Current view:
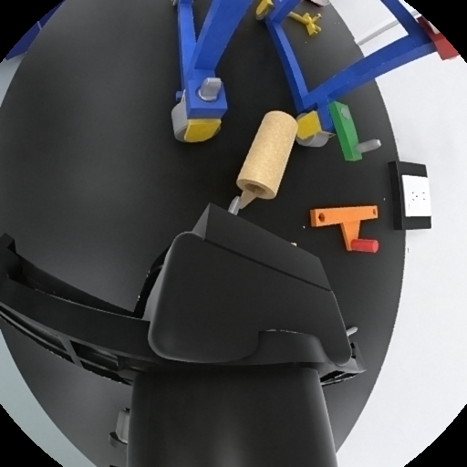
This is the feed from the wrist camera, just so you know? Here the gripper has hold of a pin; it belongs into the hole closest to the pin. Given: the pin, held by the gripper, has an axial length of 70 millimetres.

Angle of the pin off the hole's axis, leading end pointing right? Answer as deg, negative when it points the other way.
3

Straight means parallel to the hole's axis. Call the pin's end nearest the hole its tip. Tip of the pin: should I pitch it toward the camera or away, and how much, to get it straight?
Away, 4°

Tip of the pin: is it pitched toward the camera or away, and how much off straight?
Toward, 4°

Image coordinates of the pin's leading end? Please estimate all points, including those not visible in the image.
(239, 197)

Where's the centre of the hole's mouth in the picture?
(255, 189)

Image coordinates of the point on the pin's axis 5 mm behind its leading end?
(236, 204)

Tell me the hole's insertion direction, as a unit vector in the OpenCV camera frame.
[0.36, -0.92, 0.12]

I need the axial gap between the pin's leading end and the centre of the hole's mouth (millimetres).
9.0 mm

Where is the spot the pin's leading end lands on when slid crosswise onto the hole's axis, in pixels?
(250, 201)

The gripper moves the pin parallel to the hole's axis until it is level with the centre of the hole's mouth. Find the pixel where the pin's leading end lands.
(244, 185)
